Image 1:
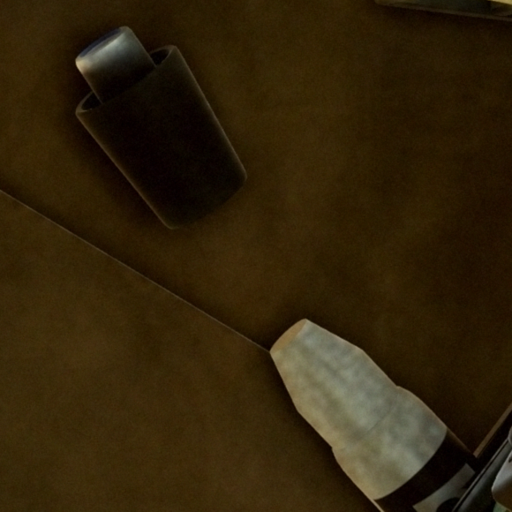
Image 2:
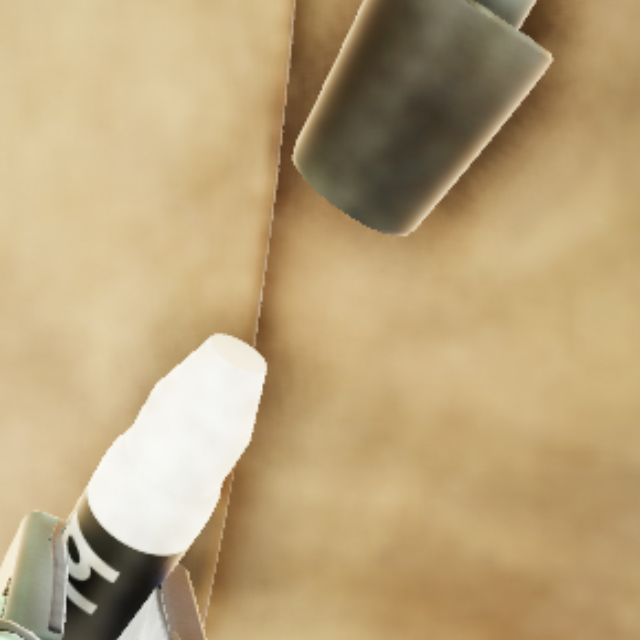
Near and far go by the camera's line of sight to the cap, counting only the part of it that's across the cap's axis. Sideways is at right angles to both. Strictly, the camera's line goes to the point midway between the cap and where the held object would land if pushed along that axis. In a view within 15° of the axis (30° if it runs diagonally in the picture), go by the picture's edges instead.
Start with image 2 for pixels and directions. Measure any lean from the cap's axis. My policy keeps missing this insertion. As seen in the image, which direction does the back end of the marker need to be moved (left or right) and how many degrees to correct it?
Left, 4.1 degrees

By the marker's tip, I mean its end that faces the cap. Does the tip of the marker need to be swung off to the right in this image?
Yes.

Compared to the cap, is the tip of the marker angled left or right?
Left.

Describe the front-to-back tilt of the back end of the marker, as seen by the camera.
Leaning toward the camera

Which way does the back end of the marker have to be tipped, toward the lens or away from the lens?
Away from the lens

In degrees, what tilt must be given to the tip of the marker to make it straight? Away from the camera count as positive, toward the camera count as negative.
-9.9°

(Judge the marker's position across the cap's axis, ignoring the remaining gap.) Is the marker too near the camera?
No
